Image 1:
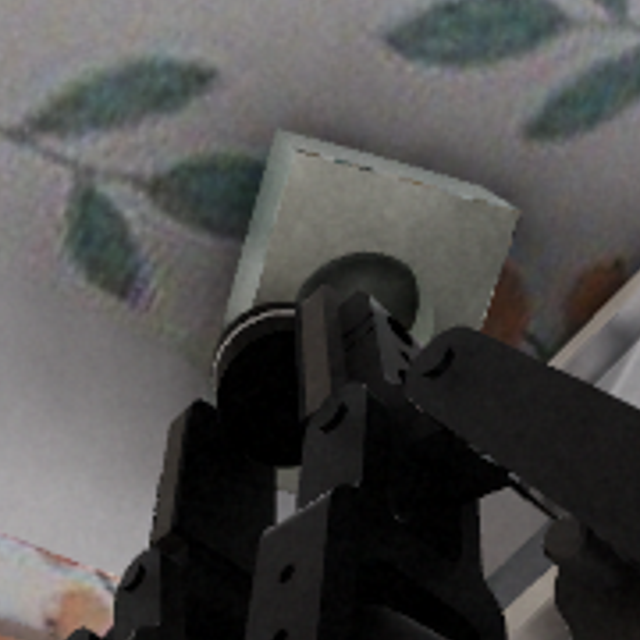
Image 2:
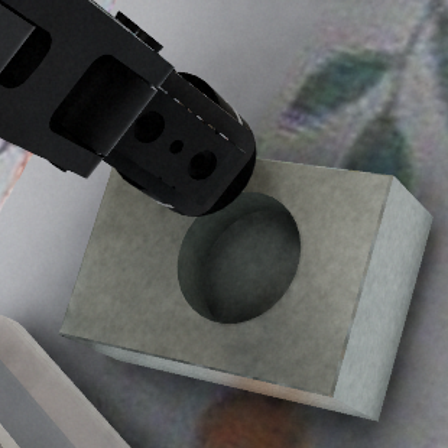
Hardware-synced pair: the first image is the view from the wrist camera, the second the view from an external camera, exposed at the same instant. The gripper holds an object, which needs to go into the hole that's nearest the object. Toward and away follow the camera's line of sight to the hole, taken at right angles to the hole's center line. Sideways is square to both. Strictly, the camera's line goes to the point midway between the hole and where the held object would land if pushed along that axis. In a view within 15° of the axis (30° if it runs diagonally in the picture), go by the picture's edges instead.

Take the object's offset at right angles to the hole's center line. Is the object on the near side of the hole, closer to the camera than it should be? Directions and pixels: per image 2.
No
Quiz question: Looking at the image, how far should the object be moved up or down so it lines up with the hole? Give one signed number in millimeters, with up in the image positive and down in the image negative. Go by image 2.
-13.2 mm
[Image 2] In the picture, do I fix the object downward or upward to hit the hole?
Fix it downward in the picture.
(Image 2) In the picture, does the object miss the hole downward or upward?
It misses upward in the picture.
